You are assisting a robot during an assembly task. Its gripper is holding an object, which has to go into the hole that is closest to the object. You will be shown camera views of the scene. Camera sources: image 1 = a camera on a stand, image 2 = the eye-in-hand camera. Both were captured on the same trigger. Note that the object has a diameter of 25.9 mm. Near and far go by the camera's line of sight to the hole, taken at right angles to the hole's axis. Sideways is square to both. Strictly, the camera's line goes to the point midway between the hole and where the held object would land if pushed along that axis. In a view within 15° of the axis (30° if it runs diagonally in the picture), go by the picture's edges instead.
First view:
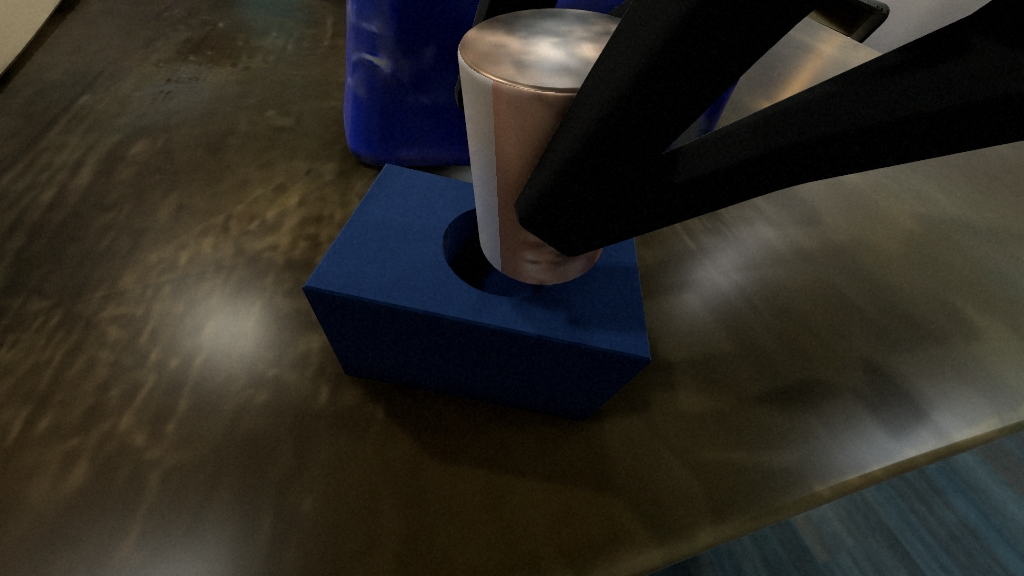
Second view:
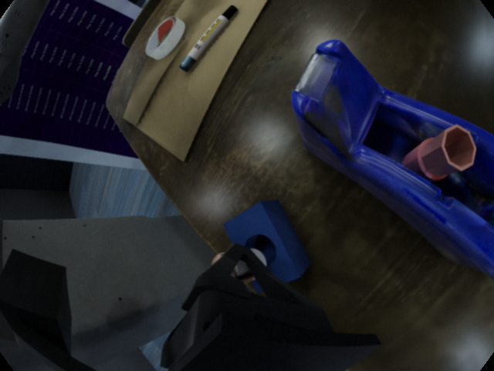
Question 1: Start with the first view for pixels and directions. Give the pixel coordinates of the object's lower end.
(540,236)

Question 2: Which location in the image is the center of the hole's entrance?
(505,246)

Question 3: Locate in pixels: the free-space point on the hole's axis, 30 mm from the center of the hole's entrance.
(532,126)

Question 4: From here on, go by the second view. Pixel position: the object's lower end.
(253,263)

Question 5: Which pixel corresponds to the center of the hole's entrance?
(259,251)

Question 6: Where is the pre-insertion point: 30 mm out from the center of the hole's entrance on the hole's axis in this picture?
(241,261)

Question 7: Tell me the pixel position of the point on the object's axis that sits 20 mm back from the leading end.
(237,267)

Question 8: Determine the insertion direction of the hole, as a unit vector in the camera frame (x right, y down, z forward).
[0.49, 0.04, 0.87]

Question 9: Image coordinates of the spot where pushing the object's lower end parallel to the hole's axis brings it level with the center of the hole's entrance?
(259,260)

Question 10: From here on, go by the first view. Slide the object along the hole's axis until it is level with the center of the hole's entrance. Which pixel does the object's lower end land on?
(530,266)

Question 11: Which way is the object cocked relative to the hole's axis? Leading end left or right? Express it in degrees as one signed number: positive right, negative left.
9.4

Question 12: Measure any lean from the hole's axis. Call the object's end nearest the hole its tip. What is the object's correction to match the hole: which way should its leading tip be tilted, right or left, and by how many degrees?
Left, 9.4 degrees

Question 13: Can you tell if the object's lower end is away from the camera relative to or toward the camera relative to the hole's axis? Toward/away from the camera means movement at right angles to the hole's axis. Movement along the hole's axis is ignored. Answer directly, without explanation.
toward

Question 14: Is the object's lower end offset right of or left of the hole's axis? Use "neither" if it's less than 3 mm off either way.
right

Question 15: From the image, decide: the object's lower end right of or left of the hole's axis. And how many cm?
right, 0.72 cm

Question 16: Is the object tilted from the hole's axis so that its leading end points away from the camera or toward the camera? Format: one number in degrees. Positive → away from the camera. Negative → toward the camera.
5.0

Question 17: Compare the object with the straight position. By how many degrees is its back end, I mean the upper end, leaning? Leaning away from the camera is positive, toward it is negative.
-5.0°
